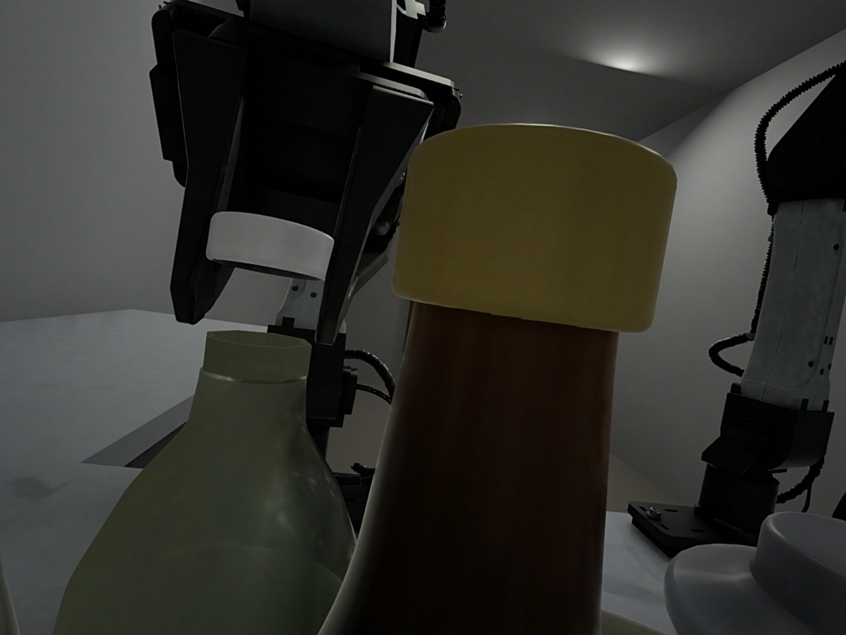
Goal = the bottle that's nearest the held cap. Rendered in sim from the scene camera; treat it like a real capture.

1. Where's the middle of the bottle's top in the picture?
[259, 338]
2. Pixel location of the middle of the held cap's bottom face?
[269, 271]
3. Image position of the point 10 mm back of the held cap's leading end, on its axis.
[275, 233]
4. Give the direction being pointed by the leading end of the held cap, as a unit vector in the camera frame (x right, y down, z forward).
[-0.16, 0.99, -0.02]
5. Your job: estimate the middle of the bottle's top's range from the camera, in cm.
11.9 cm
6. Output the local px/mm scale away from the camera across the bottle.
0.6
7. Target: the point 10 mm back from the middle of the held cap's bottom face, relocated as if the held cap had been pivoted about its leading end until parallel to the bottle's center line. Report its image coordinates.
[273, 233]
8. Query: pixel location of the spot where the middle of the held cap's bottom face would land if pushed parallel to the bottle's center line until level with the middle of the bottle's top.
[261, 335]
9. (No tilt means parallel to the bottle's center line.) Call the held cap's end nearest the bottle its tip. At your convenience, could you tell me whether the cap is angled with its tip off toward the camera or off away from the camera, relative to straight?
Toward
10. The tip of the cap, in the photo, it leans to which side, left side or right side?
left
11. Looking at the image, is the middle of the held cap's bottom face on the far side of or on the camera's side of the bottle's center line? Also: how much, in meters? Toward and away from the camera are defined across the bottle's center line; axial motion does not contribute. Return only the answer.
far side, 0.006 m
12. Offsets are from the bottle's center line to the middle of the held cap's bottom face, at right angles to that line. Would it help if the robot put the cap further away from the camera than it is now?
No
